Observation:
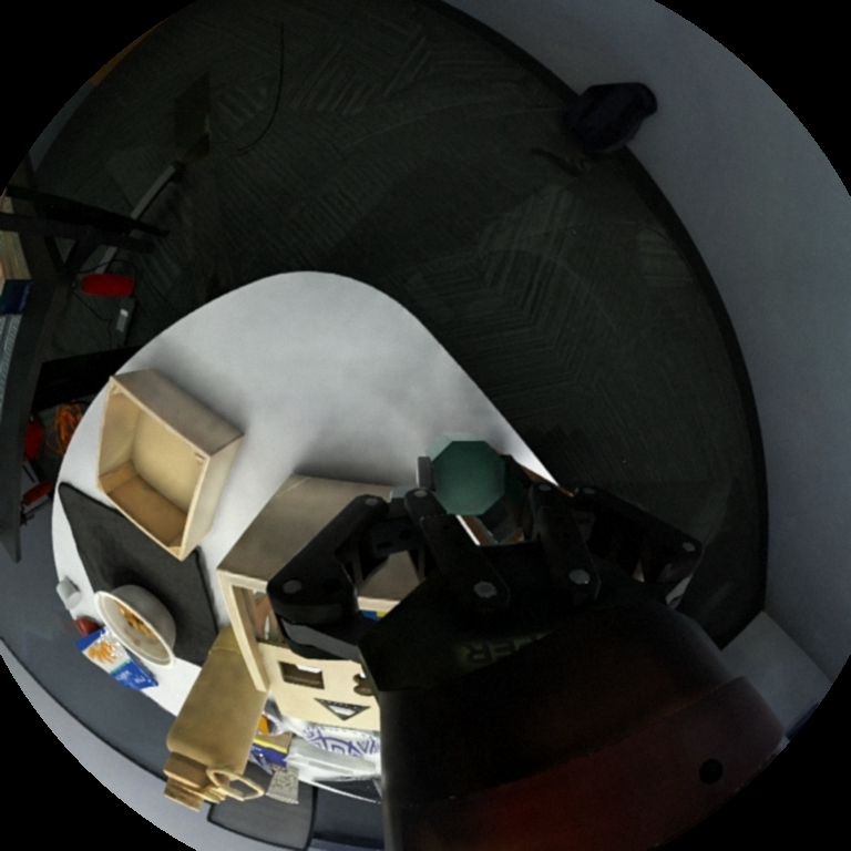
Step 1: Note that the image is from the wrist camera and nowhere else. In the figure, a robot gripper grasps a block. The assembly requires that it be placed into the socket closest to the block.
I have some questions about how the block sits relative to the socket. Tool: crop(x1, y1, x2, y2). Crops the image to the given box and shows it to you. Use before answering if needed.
crop(390, 420, 590, 620)
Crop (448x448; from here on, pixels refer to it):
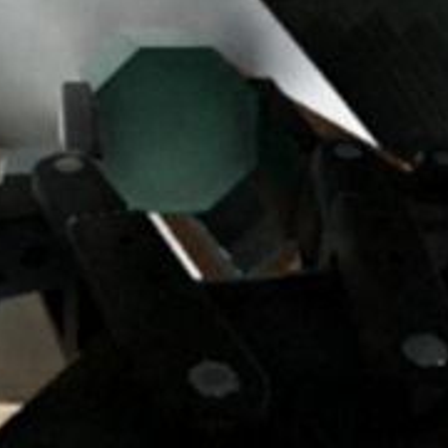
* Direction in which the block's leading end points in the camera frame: [0.69, 0.71, 0.11]
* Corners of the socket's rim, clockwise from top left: (191, 213), (290, 129), (359, 175), (242, 276)
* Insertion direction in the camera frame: [0.61, 0.76, 0.23]
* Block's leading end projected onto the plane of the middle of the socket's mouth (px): (264, 227)
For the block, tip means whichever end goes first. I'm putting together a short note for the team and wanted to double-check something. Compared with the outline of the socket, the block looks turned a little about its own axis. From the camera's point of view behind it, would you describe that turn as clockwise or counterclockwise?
Clockwise
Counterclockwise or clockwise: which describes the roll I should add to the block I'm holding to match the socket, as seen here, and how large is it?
Counterclockwise, 3°.
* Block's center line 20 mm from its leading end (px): (158, 107)
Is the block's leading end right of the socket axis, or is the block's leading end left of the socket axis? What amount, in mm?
6.0 mm left
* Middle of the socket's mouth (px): (269, 196)
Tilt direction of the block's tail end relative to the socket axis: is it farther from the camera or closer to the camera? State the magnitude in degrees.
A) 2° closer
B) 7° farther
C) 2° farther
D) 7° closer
B
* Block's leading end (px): (213, 162)
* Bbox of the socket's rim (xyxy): [191, 129, 359, 276]
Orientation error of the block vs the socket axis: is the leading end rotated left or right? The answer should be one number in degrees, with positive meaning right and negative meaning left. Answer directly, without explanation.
6
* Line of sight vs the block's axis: 68°
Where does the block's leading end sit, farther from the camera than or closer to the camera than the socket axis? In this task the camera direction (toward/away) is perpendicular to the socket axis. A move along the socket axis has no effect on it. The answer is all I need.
Closer
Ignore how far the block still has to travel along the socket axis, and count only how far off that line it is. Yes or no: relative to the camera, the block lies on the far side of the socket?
No
